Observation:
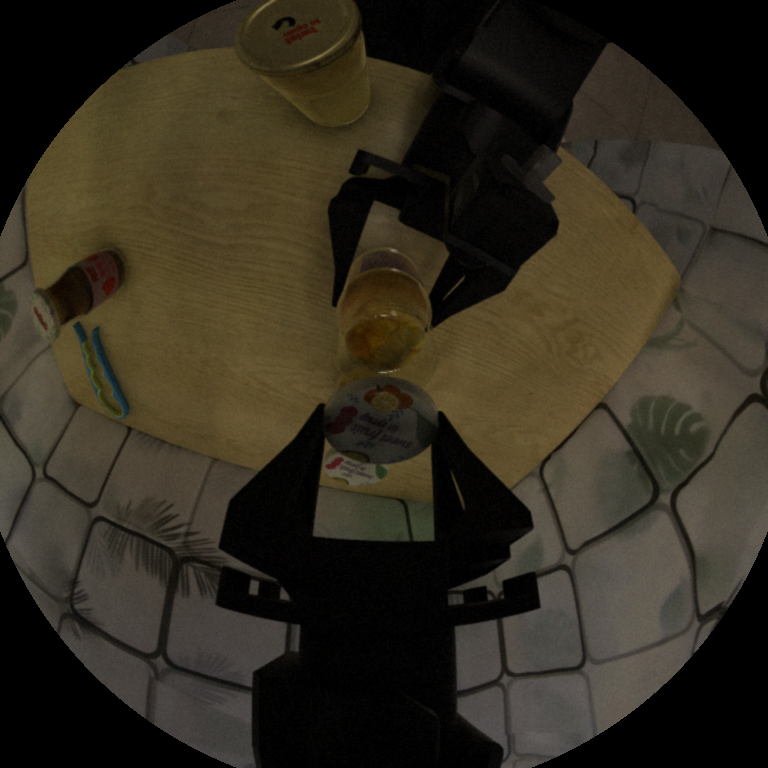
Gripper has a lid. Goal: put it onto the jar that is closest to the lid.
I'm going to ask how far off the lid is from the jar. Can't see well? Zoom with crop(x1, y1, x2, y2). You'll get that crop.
crop(290, 280, 510, 500)
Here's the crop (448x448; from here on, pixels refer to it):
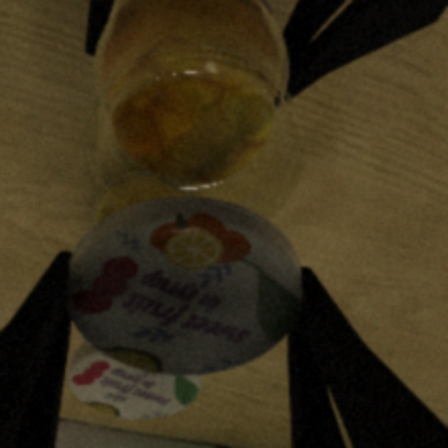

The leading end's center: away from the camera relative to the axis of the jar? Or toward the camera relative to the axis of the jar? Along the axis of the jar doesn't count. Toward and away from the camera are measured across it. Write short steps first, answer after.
Leading end at [184, 286], jar at [194, 167]
Gap along the axis ≈ 13.9 mm
Pushed straight on, it lands at [184, 249]
Its miss has a component of 81.1 px away from the camera
Scale that way ≈ 3.01 px/mm
Offset = 81.1 / 3.01 = 26.9 mm
=> away

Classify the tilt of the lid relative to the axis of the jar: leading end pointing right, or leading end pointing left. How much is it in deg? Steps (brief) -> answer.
Leading end at [184, 286]
10 mm back along its center line: [184, 316]
If it were straight, that would be at [184, 316]
The difference has a component of 0.1 px left
At about 4.13 px/mm, that's 0.1 / 4.13 = 0.0 mm
Its rear end leans asin(0.0 / 10) = 0° that way
=> 0°

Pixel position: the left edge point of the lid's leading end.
[69, 287]

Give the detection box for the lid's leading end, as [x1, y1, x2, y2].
[67, 195, 301, 354]

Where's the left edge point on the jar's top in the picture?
[84, 170]

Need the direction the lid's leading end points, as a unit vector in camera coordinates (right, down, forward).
[-0.01, -0.64, 0.77]

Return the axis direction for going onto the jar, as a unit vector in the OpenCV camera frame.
[-0.02, -0.64, 0.77]
